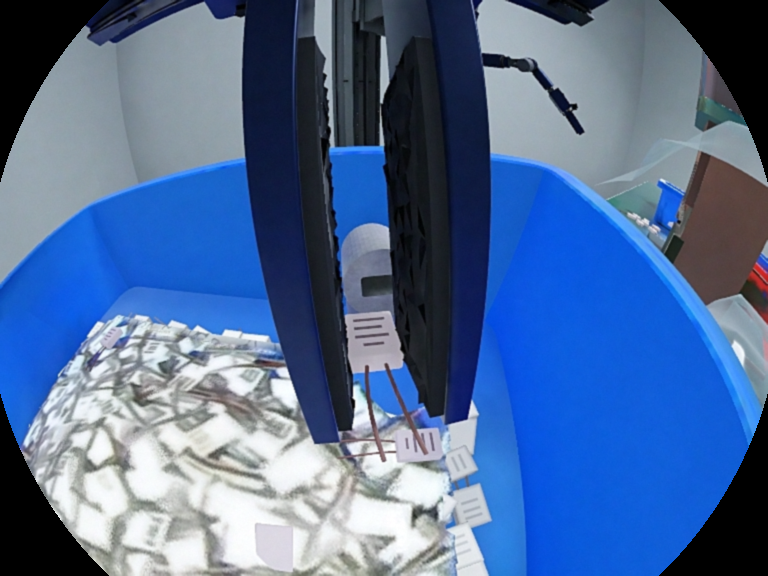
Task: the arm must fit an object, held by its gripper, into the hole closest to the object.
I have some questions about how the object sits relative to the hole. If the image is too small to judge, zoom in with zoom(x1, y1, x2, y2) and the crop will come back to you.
zoom(250, 250, 510, 510)
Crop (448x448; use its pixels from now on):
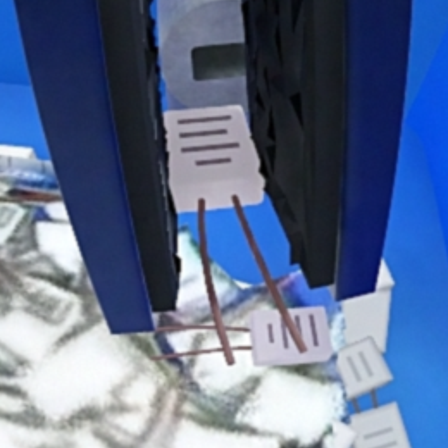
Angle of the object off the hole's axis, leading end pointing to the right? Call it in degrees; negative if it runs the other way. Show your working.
Leading end at x=202, y=120
30 mm back along its center line: x=243, y=316
If it were straight, that would be at x=242, y=313
The difference has a component of 0.0 px to the left
At about 11.58 px/mm, that's 0.0 / 11.58 = 0.0 mm
Its back end leans asin(0.0 / 30) = 0° that way
Final answer: 0
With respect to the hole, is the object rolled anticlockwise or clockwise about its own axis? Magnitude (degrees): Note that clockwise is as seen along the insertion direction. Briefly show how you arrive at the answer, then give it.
Across its leading end, its midline runs from x=162, y=123 to x=241, y=116
Matched to the hole, that would run from x=162, y=124 to x=241, y=115
So it's rolled about 1° clockwise
Final answer: 1° clockwise
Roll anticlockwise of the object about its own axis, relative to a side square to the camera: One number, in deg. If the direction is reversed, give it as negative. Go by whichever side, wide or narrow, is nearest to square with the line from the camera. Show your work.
Across its leading end, its midline runs from x=162, y=123 to x=241, y=116
Square to the camera, that would run from x=163, y=127 to x=241, y=112
So it's rolled about 7° clockwise
Final answer: -7
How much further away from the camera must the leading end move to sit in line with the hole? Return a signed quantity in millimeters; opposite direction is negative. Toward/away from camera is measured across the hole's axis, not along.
3.8
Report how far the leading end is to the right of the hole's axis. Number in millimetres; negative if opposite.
-6.1
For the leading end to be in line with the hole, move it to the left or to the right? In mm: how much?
6.1 mm right
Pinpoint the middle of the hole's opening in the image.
x=228, y=61
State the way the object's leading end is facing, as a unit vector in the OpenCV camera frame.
[-0.16, -0.48, 0.86]
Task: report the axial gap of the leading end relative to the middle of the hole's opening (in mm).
21.0
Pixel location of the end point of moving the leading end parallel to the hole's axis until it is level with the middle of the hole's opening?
x=189, y=51
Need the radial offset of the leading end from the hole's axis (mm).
7.2
